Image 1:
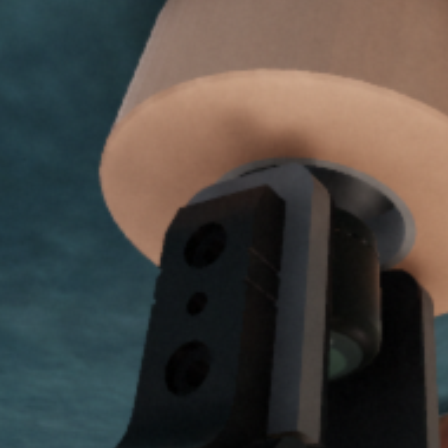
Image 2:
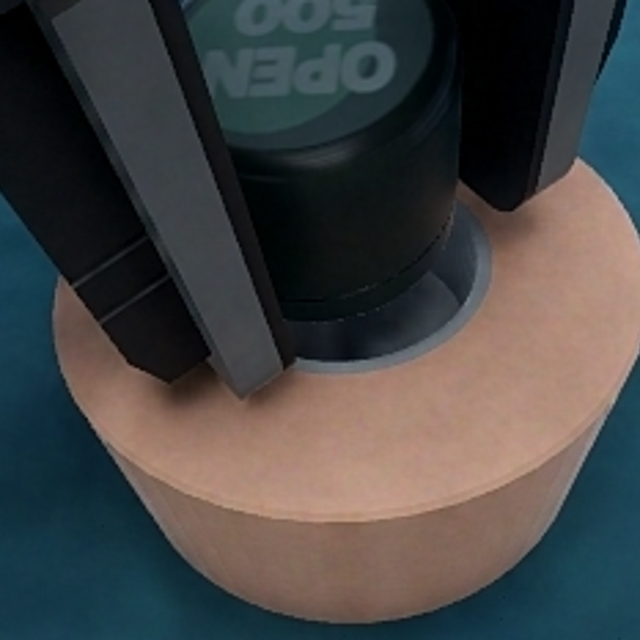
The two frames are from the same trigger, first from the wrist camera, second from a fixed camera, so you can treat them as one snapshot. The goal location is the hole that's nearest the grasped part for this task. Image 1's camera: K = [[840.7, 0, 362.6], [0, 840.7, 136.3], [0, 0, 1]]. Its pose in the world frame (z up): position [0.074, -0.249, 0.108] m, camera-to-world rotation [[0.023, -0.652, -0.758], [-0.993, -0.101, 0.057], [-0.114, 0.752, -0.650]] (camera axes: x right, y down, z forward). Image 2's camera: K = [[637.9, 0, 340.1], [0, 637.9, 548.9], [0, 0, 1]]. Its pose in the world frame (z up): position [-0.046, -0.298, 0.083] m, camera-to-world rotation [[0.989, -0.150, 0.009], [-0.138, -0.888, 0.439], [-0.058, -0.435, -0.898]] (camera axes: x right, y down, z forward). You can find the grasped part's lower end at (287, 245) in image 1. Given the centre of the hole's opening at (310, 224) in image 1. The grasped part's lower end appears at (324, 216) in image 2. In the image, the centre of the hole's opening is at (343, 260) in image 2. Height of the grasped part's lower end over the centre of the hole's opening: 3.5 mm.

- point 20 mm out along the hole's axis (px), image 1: (290, 334)
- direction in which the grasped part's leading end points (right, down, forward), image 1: [-0.01, -0.80, 0.60]
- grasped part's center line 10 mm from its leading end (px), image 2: (311, 137)
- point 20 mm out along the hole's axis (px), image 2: (331, 73)
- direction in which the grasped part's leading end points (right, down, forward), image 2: [0.11, 0.31, 0.95]
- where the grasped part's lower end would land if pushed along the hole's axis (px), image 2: (326, 242)
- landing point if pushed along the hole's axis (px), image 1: (290, 227)
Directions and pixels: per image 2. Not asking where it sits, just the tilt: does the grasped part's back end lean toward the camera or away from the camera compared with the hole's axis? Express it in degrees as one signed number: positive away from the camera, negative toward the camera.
-8
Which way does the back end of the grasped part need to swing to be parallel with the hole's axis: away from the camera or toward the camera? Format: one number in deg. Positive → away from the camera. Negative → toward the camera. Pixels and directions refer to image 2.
8
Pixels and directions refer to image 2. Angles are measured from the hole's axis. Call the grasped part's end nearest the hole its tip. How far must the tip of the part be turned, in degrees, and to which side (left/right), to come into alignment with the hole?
4 degrees, left
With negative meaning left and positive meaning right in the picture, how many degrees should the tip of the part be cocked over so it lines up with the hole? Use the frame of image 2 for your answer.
-4°
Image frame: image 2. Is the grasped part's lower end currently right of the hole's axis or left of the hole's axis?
left
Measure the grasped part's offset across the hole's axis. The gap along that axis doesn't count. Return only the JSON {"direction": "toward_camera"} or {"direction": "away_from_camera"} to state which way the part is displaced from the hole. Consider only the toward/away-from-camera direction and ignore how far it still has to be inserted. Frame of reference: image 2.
{"direction": "away_from_camera"}
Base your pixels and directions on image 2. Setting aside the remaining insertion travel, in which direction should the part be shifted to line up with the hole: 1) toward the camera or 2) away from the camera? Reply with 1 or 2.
1
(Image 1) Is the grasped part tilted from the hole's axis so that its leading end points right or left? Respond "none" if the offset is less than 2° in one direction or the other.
left
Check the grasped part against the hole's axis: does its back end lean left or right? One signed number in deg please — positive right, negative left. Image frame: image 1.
8
